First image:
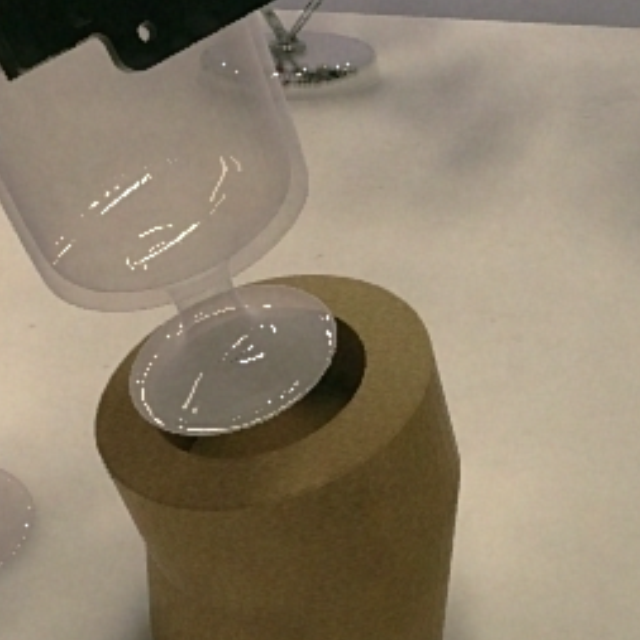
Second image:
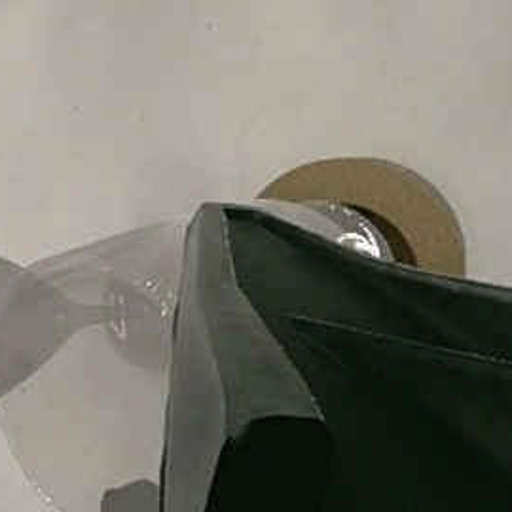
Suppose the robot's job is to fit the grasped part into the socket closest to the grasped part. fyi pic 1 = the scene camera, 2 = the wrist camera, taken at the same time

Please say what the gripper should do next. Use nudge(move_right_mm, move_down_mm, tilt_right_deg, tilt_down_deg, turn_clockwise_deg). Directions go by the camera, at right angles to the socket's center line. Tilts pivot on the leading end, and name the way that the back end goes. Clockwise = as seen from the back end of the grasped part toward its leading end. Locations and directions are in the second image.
nudge(6.9, 1.8, 1, -1, 0)
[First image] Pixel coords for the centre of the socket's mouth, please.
x=255, y=377
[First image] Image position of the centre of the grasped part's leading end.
x=233, y=362
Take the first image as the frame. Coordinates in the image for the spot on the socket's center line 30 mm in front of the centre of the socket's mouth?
x=220, y=286
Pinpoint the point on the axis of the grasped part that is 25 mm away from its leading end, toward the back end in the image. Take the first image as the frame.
x=201, y=287
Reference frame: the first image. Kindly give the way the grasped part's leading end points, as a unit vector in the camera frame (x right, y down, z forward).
[0.36, 0.77, 0.53]
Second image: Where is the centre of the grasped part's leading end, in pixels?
x=320, y=277
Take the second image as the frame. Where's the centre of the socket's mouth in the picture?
x=341, y=282
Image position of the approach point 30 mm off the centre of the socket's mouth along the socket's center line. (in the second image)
x=316, y=306
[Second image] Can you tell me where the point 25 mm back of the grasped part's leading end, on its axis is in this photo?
x=296, y=298
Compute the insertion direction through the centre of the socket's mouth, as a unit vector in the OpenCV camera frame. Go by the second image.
[0.25, -0.29, 0.92]
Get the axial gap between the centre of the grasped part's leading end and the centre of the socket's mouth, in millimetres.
3
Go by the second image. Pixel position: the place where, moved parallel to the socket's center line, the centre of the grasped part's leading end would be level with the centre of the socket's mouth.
x=323, y=276
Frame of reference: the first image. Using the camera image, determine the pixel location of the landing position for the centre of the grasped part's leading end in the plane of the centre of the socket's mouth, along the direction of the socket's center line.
x=236, y=369
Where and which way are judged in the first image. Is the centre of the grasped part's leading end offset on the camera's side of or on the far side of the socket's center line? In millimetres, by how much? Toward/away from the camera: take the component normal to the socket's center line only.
6 mm to the far side
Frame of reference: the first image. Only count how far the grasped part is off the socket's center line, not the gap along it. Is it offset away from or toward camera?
Away
